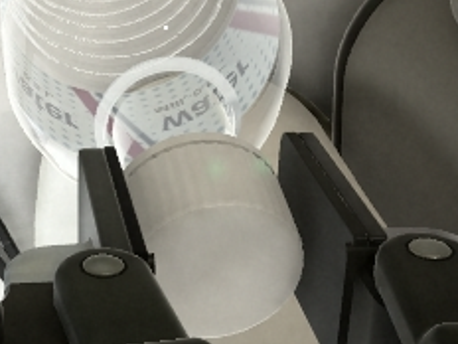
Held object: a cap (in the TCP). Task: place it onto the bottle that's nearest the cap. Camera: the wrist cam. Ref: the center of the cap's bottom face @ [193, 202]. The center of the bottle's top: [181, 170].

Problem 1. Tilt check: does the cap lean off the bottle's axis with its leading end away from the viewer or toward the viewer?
toward

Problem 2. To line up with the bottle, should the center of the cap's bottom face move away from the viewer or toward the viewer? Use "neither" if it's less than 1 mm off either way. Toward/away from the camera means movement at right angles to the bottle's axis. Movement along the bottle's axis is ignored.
away

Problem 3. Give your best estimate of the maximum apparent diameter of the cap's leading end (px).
170 px

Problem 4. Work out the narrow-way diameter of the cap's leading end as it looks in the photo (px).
131 px

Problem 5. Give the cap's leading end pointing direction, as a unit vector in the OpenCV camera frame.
[-0.07, -0.58, 0.81]

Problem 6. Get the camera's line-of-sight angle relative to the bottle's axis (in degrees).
32°

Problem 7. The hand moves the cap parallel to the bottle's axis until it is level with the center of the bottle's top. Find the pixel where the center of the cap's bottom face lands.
[174, 144]
